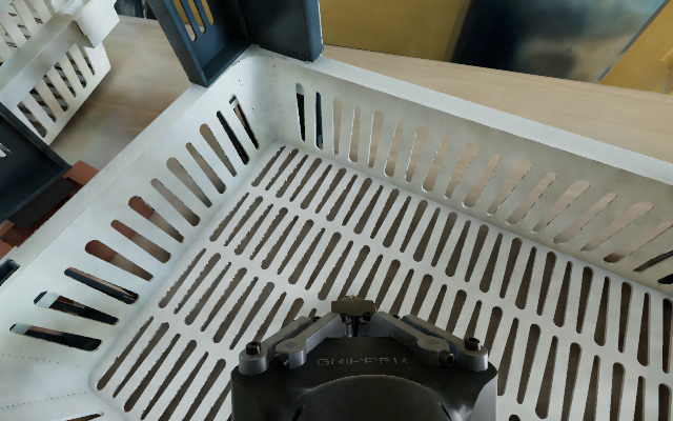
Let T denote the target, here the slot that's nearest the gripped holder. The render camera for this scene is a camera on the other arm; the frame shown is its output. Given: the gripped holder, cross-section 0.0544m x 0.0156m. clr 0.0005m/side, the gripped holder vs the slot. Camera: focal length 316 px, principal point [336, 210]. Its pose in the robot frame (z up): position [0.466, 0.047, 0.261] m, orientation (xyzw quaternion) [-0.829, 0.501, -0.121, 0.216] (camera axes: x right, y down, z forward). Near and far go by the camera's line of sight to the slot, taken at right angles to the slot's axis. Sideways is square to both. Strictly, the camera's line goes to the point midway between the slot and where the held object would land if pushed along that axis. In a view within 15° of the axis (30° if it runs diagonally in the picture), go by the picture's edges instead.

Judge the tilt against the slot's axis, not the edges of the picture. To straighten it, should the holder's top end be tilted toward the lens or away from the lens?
Away from the lens, 4 degrees.
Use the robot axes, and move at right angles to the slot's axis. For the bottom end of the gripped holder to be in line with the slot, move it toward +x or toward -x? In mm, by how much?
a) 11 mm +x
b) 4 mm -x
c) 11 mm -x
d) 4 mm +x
b
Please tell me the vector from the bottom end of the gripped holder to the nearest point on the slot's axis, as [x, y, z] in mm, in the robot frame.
[-4.5, 4.1, 0.0]
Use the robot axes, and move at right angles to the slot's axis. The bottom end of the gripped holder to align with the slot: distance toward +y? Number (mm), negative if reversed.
4
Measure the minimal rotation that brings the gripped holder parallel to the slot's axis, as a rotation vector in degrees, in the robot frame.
[-4, -3, 0]
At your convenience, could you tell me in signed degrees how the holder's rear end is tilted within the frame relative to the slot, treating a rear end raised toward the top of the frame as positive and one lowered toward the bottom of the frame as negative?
+2°
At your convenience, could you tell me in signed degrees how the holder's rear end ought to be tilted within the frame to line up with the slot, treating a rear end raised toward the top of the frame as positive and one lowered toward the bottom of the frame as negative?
-2°
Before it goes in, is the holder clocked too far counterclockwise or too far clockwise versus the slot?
clockwise
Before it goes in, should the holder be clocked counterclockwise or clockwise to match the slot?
counterclockwise
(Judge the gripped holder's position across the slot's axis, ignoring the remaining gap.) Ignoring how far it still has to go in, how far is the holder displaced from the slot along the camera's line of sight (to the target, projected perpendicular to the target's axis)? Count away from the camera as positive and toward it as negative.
-4 mm
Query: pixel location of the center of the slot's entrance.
[43, 210]
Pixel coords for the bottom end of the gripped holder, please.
[47, 205]
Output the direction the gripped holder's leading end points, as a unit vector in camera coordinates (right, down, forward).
[-0.07, 0.48, 0.87]
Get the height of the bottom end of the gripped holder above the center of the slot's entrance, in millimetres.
4
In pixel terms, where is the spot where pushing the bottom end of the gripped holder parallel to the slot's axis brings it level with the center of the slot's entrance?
[52, 208]
